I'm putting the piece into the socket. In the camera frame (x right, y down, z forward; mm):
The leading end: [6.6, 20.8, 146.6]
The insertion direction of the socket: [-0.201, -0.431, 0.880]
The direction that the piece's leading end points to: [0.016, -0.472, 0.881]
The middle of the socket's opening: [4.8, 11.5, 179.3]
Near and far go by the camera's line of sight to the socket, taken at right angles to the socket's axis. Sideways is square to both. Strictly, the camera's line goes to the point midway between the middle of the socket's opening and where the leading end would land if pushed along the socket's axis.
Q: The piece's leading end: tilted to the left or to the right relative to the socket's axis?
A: right
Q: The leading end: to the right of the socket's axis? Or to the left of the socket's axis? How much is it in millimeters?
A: left, 2.4 mm
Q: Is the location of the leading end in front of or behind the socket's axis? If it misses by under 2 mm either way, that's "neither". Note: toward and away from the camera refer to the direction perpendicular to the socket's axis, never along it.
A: in front
